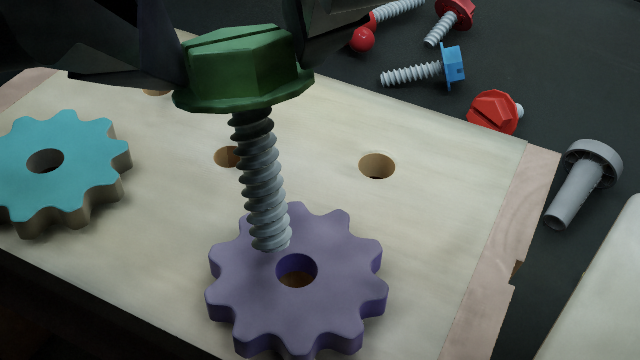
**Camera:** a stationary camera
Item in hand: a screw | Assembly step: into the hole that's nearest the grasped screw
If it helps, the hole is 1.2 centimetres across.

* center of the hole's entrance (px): (296, 269)
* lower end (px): (271, 244)
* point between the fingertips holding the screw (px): (238, 53)
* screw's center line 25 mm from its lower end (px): (256, 164)
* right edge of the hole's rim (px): (317, 268)
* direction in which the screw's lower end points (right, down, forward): [0.12, 0.89, 0.44]
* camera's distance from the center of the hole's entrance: 18.1 cm
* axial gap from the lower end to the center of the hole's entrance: 0.8 cm
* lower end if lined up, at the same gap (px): (296, 253)
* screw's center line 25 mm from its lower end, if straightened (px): (267, 182)
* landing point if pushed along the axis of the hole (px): (272, 261)

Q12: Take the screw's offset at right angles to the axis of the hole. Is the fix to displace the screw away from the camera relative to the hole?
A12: No

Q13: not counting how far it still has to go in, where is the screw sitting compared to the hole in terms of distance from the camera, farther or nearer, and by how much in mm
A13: farther, 3 mm

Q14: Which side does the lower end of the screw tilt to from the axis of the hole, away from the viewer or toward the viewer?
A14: toward

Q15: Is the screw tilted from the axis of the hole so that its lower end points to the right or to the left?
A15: right

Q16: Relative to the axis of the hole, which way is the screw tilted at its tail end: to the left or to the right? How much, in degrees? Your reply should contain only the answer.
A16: 7 deg left
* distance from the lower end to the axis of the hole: 0.8 cm
